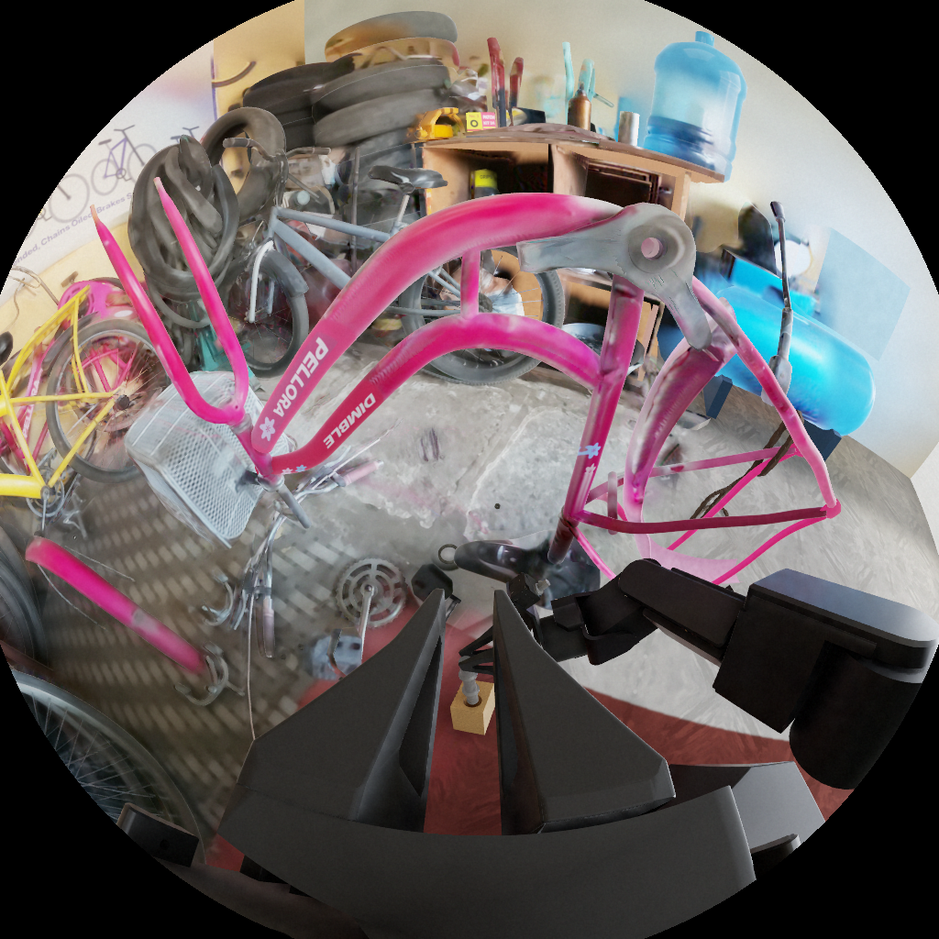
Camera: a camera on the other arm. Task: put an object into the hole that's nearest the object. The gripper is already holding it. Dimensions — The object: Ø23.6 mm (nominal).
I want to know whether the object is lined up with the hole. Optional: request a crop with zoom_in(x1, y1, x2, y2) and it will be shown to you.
zoom_in(420, 630, 520, 730)
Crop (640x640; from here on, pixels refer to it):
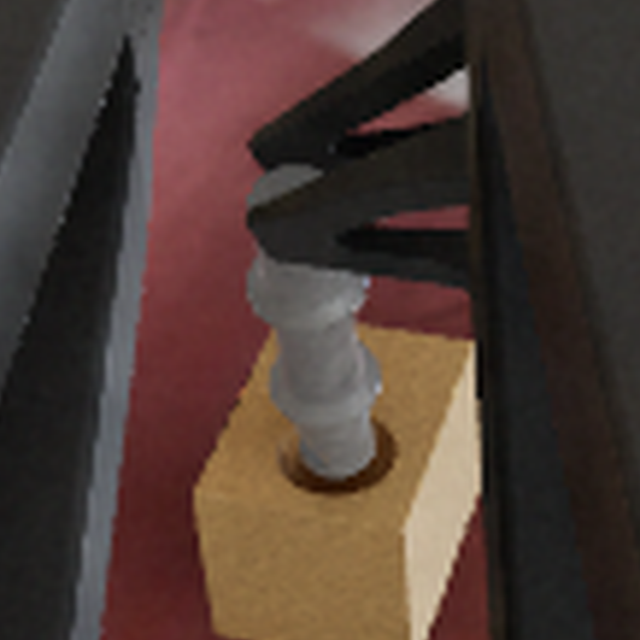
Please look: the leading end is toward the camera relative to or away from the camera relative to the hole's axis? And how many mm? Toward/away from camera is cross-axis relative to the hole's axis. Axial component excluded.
toward, 4.0 mm
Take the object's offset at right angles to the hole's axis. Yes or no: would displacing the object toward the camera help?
No
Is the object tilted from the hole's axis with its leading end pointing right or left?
right
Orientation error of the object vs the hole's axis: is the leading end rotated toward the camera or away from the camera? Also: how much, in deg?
away, 12.9°
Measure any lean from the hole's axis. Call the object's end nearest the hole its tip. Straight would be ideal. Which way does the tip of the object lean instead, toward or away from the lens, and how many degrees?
Away from the lens, 12.9°
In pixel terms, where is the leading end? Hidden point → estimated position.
(337, 449)
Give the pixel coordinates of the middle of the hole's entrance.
(336, 452)
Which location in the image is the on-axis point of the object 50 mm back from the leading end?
(317, 340)
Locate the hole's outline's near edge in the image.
(340, 496)
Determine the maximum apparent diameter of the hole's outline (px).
122 px
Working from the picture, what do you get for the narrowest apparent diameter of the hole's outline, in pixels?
85 px
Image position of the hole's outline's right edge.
(397, 447)
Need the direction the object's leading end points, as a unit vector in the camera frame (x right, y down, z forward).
[0.09, 0.91, 0.40]
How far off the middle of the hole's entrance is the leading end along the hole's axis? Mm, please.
5.7 mm
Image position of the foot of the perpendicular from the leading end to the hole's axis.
(334, 437)
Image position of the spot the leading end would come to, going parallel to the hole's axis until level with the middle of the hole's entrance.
(339, 465)
